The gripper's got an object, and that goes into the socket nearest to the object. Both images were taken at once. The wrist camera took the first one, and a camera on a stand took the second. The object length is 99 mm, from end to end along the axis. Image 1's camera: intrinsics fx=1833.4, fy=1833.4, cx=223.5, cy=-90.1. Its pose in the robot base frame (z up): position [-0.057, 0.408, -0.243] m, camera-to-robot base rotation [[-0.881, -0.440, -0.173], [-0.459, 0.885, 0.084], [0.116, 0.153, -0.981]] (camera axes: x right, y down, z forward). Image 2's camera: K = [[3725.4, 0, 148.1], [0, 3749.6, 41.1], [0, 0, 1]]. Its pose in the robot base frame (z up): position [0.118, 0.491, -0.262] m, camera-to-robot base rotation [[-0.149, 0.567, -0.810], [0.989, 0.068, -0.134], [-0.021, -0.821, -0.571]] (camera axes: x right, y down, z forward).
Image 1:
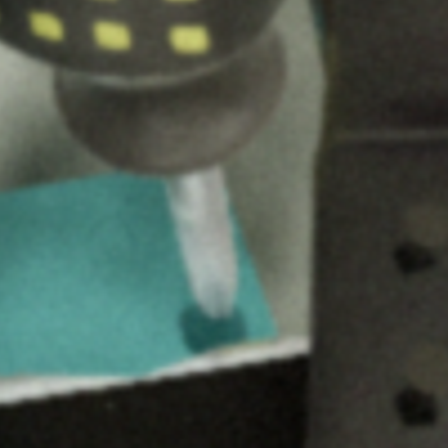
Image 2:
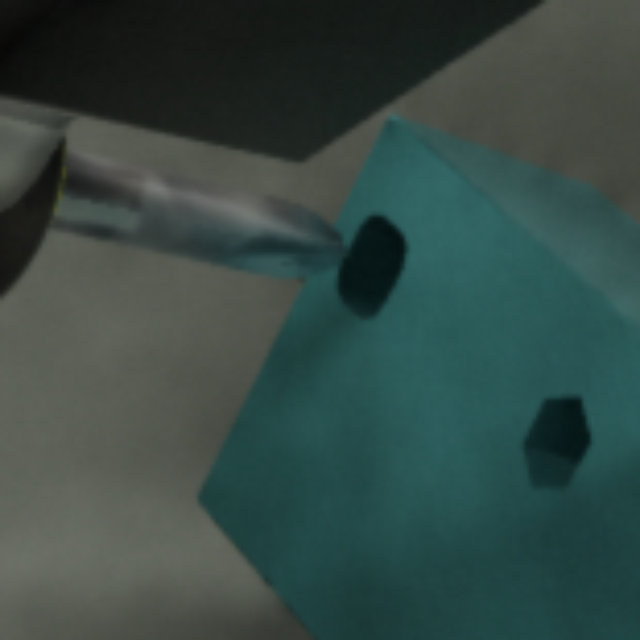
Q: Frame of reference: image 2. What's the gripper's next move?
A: Swing the object's tail end 4° up in the image and 11° farther from the camera, pivoting on its leading end. Then push it straight in.
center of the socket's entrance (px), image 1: [213, 328]
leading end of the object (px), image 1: [221, 311]
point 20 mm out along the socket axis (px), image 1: [226, 220]
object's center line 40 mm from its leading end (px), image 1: [171, 88]
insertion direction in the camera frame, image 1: [-0.08, 0.74, 0.66]
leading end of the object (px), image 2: [337, 251]
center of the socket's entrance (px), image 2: [371, 266]
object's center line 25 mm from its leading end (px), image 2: [109, 200]
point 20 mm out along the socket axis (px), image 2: [169, 199]
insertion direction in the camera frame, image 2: [0.81, 0.29, 0.51]
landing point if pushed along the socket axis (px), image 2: [367, 261]
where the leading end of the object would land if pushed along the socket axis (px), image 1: [219, 327]
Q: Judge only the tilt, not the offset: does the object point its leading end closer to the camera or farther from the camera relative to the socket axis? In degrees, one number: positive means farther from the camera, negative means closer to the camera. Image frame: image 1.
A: 3
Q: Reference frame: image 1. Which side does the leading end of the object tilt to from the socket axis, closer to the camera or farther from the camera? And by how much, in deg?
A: farther, 3°
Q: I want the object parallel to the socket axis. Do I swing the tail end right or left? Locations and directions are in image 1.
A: right
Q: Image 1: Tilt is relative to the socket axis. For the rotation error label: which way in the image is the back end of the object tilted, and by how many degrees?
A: Left, 11°
